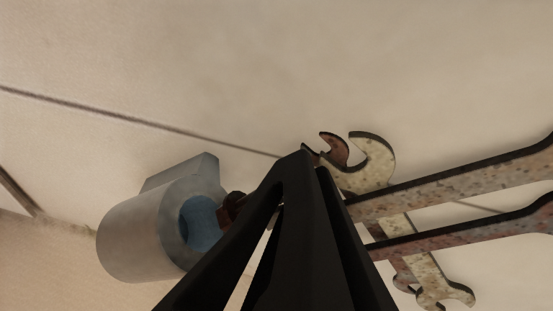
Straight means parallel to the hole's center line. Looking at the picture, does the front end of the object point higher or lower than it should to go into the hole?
lower
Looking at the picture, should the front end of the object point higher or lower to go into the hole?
higher
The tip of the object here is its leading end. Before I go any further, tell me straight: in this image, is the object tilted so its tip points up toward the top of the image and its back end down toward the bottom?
No
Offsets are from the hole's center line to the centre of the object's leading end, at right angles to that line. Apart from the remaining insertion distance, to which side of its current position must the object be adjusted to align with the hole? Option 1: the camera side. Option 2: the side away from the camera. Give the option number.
1
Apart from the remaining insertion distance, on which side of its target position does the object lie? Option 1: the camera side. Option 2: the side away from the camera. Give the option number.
2
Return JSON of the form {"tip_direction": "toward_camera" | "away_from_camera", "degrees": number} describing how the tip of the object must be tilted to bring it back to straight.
{"tip_direction": "away_from_camera", "degrees": 5.1}
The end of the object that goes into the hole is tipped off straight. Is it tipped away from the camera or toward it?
toward
